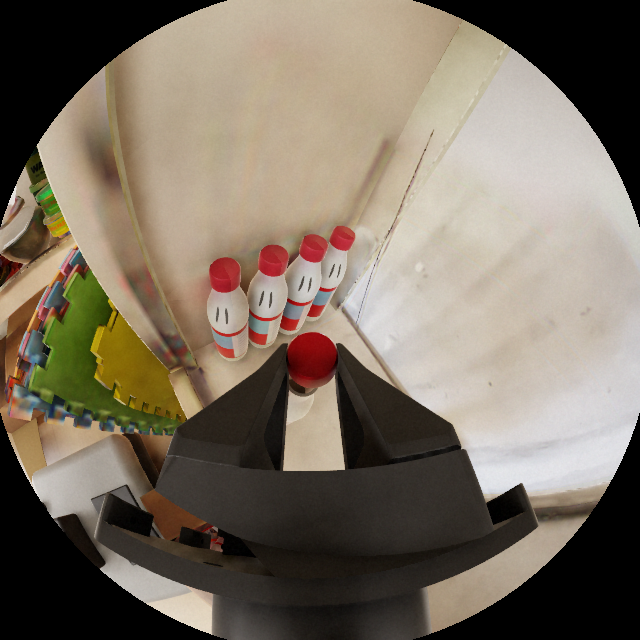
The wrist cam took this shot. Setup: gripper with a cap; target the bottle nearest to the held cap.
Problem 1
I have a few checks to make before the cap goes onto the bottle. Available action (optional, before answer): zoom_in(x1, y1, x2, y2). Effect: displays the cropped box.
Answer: zoom_in(260, 320, 360, 420)
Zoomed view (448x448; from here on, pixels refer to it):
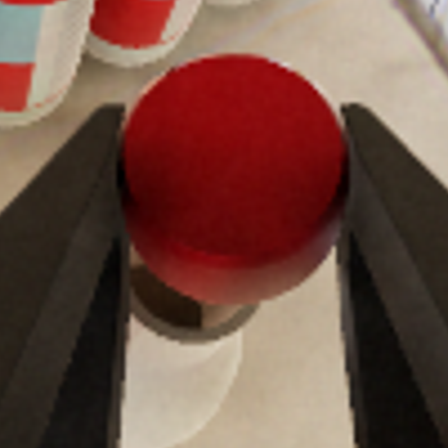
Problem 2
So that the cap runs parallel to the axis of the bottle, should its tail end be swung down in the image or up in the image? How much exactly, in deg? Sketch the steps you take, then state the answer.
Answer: Leading end at [233, 199]
10 mm back along its center line: [233, 167]
If it were straight, that would be at [257, 169]
The difference has a component of 0.3 px up in the image
At about 8.83 px/mm, that's 0.3 / 8.83 = 0.0 mm
Its tail end leans asin(0.0 / 10) = 0° that way
=> 0°
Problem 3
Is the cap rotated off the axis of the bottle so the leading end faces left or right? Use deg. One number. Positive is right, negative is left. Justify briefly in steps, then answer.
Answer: Leading end at [233, 199]
10 mm back along its center line: [233, 167]
If it were straight, that would be at [257, 169]
The difference has a component of 23.4 px left
At about 9.27 px/mm, that's 23.4 / 9.27 = 2.5 mm
Its tail end leans asin(2.5 / 10) = 14° that way, so its leading end points right
=> 14
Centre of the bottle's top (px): [190, 267]
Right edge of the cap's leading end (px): [344, 200]
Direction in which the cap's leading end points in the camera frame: [-0.03, 0.52, 0.85]
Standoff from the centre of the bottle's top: 23.5 mm
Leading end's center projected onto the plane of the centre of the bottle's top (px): [189, 256]
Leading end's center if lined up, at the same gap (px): [234, 212]
